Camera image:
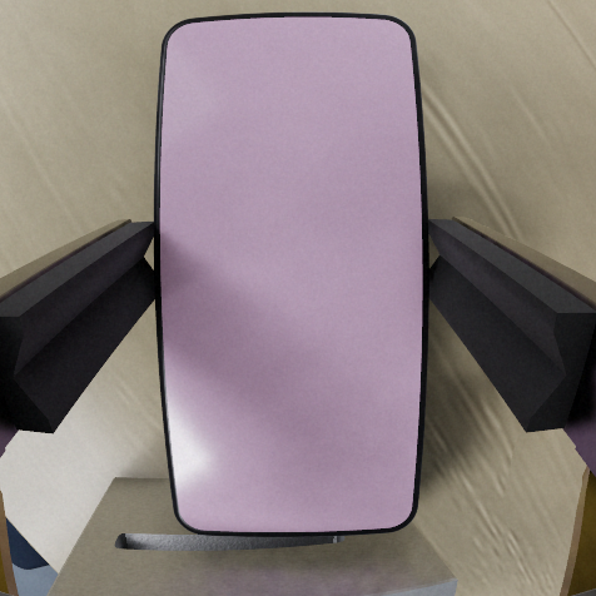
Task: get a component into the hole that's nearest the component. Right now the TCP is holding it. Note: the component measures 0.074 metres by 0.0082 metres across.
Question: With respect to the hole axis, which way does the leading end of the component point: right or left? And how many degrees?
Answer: 1° right
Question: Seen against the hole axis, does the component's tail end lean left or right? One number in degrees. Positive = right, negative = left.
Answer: -1
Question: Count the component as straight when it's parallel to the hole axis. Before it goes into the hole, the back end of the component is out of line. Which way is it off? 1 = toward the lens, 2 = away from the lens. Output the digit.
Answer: 1
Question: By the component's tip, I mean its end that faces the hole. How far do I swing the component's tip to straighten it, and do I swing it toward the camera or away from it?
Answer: 2°, toward the camera
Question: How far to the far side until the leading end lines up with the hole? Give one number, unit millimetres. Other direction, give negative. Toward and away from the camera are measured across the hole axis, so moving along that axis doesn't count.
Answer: 7.1
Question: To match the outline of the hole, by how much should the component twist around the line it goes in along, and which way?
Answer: Anticlockwise, 8°.
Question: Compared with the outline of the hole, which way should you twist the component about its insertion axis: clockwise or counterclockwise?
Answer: Twist it counterclockwise.
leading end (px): [295, 532]
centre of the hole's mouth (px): [228, 541]
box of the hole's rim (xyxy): [114, 528, 343, 550]
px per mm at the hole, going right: 3.0
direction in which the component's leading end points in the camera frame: [0.01, 1.00, 0.10]
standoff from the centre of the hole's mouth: 7.3 mm
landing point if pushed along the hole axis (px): [296, 551]
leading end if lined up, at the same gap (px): [227, 523]
